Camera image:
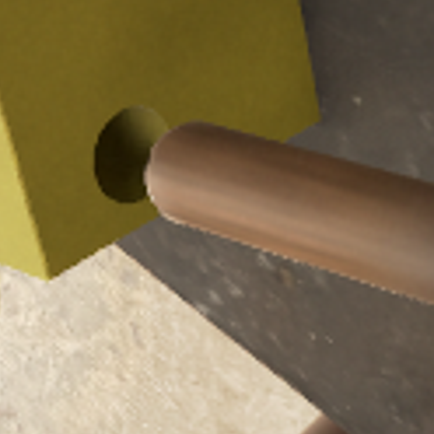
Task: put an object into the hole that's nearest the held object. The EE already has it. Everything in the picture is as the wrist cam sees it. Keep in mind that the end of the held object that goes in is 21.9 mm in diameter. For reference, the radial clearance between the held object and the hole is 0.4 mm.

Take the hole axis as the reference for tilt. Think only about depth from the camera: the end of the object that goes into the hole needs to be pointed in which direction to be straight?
Away from the camera
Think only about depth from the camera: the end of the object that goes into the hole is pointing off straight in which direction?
Toward the camera
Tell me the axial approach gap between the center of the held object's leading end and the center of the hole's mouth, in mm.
20
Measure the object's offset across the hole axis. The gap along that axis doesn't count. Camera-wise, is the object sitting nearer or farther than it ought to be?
nearer
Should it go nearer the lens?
No
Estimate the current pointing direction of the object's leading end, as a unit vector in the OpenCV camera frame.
[-0.79, -0.16, 0.60]
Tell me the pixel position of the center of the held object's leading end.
[173, 166]
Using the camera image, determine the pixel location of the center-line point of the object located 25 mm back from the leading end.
[260, 192]
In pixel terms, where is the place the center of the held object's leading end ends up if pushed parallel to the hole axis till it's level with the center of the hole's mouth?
[115, 152]
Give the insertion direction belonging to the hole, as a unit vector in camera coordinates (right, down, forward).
[-0.75, -0.10, 0.66]
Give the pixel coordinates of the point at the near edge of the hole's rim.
[95, 145]
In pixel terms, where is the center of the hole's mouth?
[133, 155]
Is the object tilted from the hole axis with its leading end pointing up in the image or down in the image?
up
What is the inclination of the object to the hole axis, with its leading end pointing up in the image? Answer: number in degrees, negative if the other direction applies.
2.1
